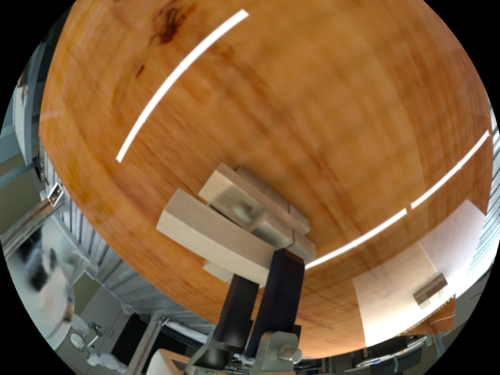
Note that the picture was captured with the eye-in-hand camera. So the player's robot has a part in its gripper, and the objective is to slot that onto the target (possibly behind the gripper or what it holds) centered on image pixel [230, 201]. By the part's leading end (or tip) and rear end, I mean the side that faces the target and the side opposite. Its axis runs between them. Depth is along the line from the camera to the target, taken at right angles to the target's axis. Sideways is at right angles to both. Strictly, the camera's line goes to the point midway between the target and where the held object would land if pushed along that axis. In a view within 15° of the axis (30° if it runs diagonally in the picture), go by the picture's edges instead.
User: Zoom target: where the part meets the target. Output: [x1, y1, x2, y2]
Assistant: [150, 120, 360, 330]
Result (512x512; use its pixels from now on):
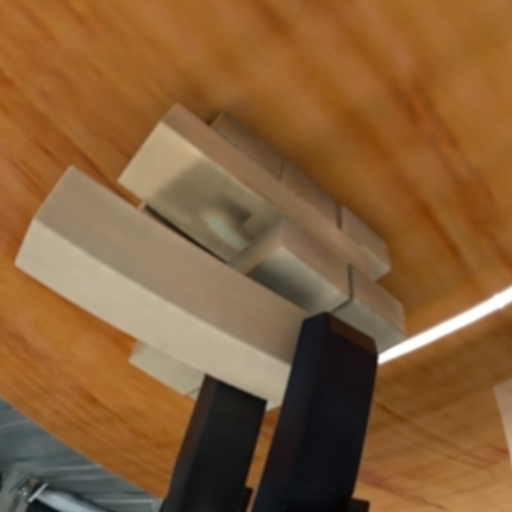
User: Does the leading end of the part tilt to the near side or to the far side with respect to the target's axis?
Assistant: Near side
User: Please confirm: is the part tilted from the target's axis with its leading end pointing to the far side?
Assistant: No
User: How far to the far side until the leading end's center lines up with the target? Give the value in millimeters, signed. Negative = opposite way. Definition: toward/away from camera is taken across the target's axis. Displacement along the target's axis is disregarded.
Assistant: -4
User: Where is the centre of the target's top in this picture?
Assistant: (195, 197)
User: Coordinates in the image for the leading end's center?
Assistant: (201, 283)
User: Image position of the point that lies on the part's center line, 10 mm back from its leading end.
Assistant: (187, 321)
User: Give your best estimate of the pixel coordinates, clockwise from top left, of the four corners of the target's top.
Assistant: (160, 118), (283, 213), (227, 264), (114, 182)
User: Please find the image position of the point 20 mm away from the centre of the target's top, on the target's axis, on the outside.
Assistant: (174, 242)
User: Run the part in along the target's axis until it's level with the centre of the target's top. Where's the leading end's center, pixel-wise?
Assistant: (222, 222)
